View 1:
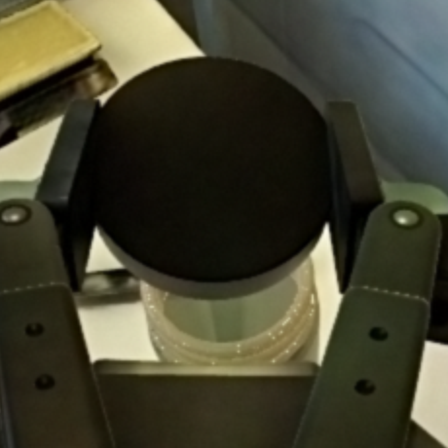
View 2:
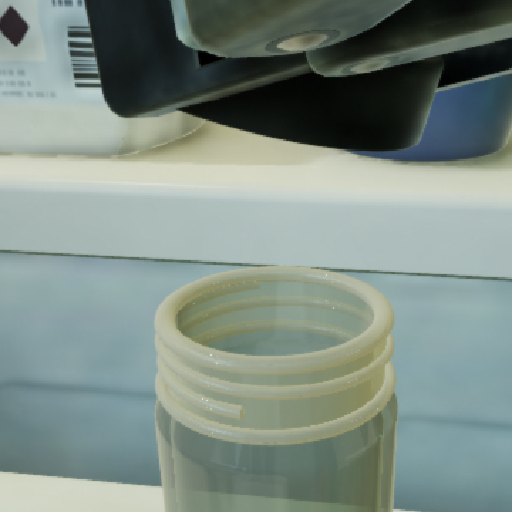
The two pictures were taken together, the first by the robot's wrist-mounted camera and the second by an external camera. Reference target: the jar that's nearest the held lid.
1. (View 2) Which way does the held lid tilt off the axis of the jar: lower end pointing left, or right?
left
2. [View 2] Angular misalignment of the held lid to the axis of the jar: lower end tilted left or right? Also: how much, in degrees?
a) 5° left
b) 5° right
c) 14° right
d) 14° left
d
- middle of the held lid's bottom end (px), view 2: (269, 98)
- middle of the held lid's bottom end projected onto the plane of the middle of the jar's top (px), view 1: (226, 275)
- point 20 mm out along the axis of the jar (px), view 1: (217, 231)
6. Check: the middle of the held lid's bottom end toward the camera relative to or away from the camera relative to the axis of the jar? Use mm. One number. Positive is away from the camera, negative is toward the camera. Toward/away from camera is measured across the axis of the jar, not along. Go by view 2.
+0.1
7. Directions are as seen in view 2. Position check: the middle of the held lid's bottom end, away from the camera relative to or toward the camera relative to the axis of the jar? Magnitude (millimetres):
away, 0.1 mm
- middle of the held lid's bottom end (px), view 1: (209, 187)
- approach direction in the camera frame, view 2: [0.01, 0.91, 0.42]
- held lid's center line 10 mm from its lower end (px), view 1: (210, 166)
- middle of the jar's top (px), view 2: (274, 305)
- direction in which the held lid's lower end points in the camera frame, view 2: [-0.24, 0.87, 0.44]
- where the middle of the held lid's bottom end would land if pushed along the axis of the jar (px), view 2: (275, 305)
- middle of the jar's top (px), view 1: (226, 275)
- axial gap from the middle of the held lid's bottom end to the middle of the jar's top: 37.0 mm
